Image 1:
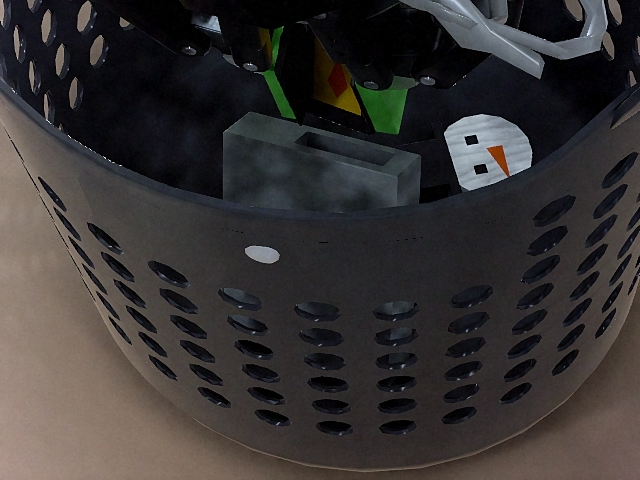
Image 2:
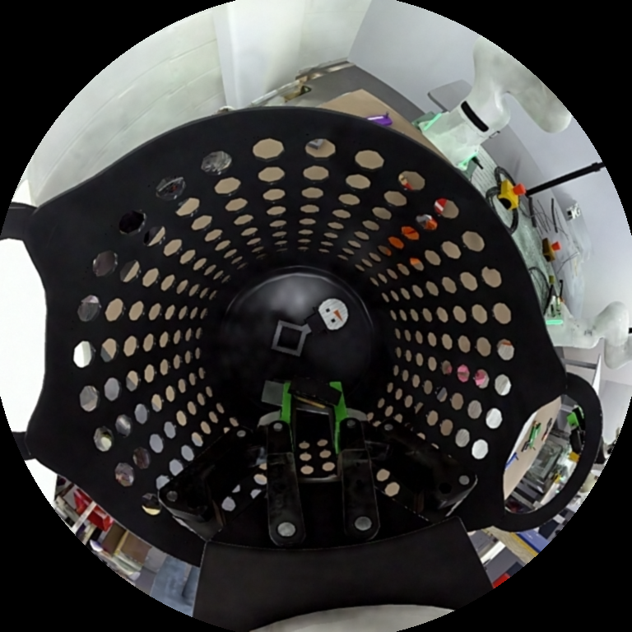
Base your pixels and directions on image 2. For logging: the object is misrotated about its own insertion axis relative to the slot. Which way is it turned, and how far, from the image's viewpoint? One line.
clockwise 10 degrees
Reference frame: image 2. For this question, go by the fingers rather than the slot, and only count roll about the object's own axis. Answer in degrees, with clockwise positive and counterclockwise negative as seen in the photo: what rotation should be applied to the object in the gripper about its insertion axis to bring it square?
-22°
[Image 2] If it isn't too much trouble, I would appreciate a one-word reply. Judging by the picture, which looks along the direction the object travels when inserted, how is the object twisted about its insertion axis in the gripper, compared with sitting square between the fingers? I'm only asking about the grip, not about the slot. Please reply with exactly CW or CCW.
CW
